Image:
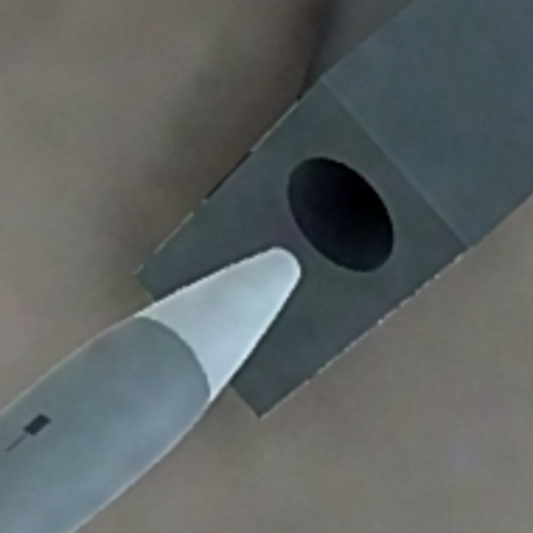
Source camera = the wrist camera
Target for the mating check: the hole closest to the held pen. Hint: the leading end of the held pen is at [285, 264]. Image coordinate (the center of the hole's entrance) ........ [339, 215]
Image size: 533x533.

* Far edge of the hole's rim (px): [308, 242]
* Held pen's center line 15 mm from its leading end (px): [168, 362]
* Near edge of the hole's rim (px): [372, 187]
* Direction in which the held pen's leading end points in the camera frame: [0.69, -0.59, 0.42]
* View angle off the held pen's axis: 54 degrees
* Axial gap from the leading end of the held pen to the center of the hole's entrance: 10 mm
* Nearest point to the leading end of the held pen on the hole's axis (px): [267, 277]
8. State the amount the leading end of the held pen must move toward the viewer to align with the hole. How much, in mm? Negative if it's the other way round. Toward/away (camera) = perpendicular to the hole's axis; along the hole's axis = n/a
-3
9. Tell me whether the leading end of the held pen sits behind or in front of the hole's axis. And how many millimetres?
3 mm in front
